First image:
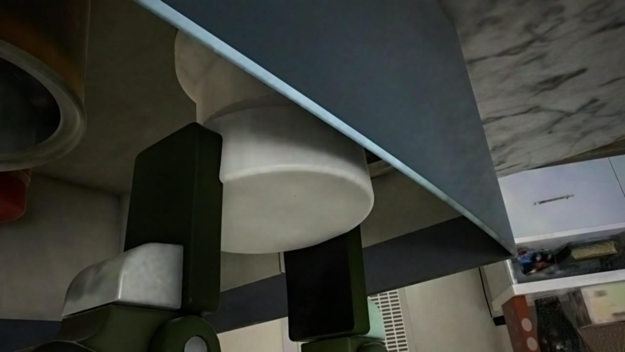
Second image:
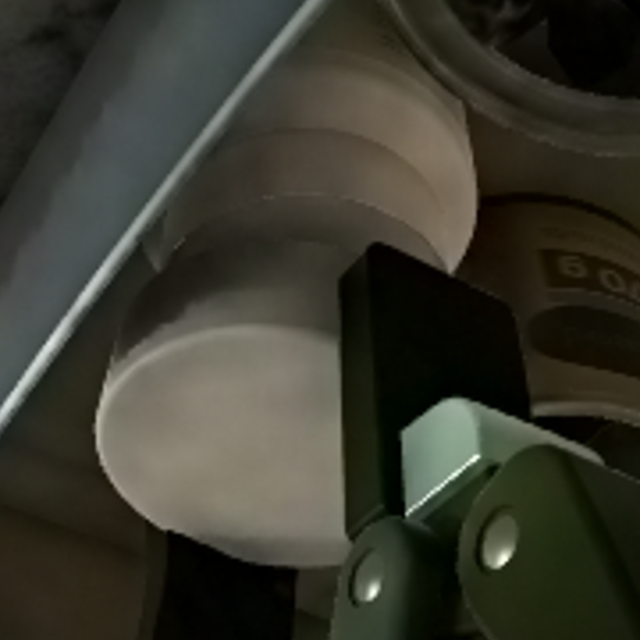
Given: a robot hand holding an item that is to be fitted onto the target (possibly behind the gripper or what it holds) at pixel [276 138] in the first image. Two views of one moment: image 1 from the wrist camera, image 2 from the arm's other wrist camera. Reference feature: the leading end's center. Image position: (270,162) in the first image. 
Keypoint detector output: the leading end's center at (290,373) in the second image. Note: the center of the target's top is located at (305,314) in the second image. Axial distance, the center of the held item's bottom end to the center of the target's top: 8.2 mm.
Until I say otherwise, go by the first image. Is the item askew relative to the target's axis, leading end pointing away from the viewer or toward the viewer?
Away
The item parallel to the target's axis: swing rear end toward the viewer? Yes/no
No
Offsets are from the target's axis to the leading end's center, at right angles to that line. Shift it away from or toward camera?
Away
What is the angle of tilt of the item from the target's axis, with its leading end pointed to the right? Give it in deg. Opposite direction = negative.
-1
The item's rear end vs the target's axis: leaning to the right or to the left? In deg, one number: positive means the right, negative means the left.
1
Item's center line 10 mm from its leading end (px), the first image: (274,197)
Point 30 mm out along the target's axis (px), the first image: (287,248)
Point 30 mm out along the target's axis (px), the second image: (304,490)
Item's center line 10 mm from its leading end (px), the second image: (283,430)
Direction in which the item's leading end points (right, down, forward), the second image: [0.14, -0.77, 0.62]
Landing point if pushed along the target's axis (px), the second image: (291,329)
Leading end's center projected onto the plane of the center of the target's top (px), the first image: (268,134)
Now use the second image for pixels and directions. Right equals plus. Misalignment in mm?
-1.9 mm
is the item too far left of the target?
yes
